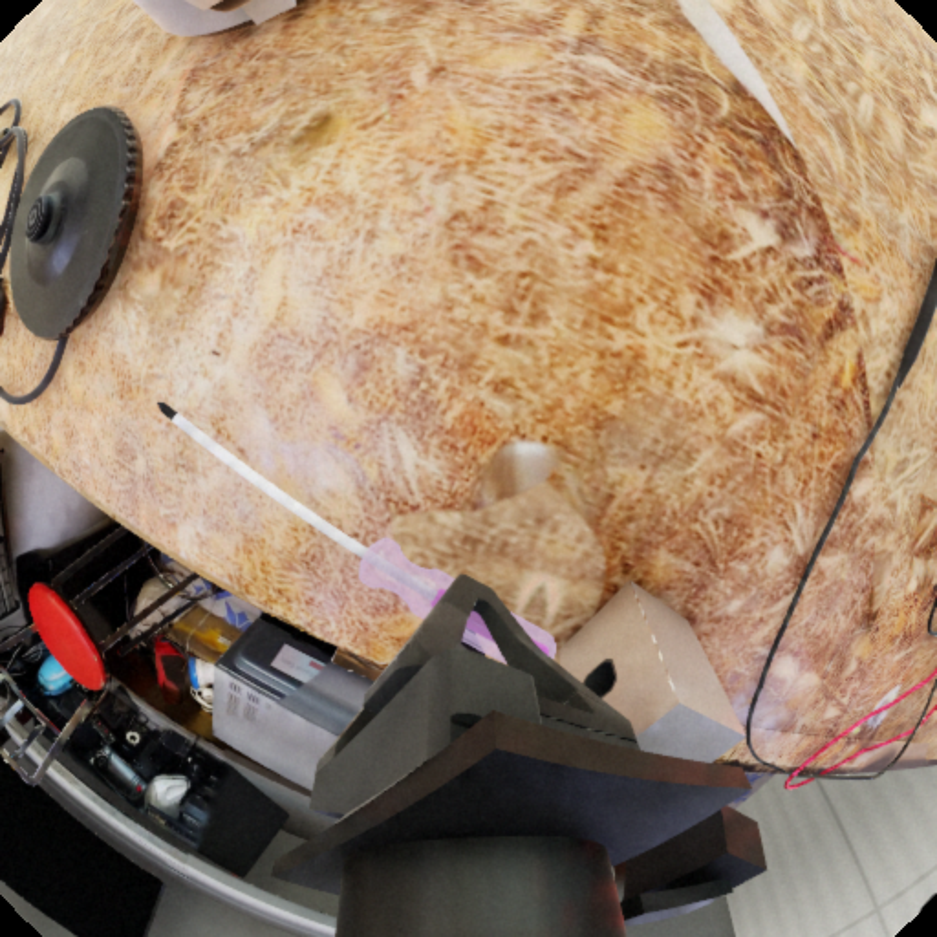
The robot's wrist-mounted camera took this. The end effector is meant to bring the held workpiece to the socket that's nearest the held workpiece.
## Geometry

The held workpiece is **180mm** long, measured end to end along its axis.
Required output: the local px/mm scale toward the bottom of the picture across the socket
2.4

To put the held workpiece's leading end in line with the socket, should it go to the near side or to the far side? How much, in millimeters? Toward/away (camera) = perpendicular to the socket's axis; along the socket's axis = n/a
far side, 1.4 mm

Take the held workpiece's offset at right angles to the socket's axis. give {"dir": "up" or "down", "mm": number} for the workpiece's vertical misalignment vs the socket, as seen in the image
{"dir": "down", "mm": 1.7}

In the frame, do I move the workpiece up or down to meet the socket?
up

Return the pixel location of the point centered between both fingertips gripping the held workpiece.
[463, 600]

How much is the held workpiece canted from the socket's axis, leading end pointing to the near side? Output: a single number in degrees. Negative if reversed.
-1

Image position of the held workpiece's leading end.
[546, 658]

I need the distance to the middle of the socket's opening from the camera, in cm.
19.2 cm

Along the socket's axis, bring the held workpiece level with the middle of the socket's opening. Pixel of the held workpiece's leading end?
[598, 686]

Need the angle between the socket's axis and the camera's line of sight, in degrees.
56°

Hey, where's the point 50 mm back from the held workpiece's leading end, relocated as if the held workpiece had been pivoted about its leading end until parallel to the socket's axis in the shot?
[439, 593]

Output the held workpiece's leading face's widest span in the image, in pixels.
38 px

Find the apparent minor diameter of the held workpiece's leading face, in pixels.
18 px

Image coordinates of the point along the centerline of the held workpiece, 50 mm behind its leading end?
[437, 598]

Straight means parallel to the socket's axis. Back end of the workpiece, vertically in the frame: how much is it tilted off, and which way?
2°, down

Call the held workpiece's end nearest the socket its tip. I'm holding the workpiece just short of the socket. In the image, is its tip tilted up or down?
Up
